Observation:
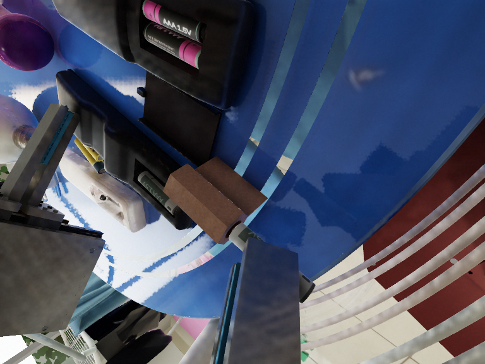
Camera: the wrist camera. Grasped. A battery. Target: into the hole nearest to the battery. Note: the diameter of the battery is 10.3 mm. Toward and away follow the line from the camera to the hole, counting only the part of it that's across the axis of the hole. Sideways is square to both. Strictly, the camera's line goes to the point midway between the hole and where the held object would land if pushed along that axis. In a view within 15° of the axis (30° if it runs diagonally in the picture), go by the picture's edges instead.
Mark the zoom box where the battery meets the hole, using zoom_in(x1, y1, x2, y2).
zoom_in(180, 150, 280, 250)
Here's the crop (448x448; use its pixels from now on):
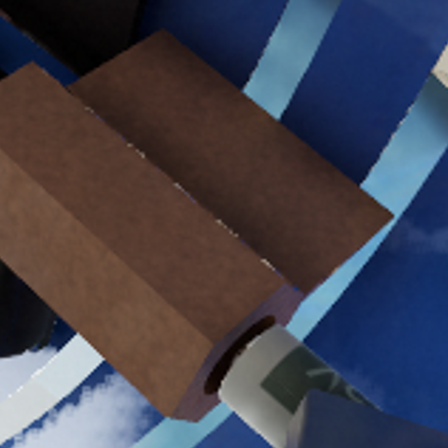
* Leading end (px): [241, 353]
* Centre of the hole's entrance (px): [240, 355]
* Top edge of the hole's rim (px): [275, 316]
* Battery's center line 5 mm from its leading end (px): [275, 383]
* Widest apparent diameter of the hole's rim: 104 px
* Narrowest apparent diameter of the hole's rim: 26 px
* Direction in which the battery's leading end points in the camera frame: [-0.75, -0.59, 0.31]
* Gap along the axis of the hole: 1.9 mm
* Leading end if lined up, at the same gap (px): [252, 365]
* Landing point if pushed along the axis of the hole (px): [229, 342]

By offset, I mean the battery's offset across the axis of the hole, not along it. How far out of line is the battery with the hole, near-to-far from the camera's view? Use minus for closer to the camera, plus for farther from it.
-7.4 mm

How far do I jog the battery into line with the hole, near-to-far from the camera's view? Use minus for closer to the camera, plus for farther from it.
+7.4 mm
